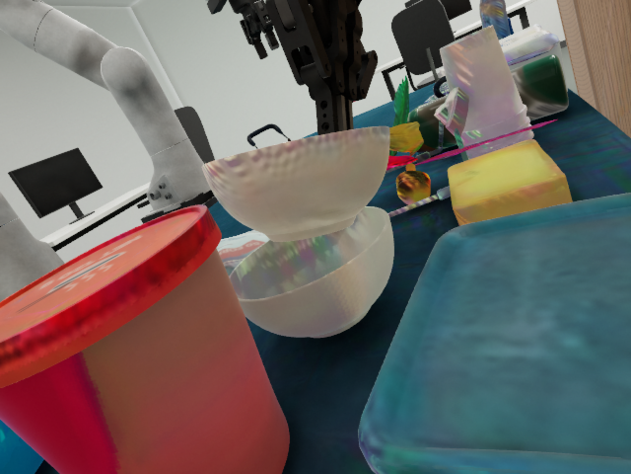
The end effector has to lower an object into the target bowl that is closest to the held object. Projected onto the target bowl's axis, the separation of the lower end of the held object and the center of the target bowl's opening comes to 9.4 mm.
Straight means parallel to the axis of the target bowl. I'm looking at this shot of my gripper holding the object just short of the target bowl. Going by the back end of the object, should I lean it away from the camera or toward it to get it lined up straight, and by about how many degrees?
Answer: Toward the camera, 10°
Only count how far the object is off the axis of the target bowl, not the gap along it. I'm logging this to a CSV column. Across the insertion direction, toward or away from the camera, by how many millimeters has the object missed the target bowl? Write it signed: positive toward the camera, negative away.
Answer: 4.1
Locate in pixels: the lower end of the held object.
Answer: (312, 232)
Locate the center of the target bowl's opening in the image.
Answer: (303, 248)
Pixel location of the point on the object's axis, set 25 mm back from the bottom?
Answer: (303, 195)
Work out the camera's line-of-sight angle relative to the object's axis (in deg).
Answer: 83
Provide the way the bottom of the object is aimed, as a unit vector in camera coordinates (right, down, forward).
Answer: [0.22, 0.96, 0.14]
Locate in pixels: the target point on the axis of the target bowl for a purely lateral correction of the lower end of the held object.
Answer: (298, 236)
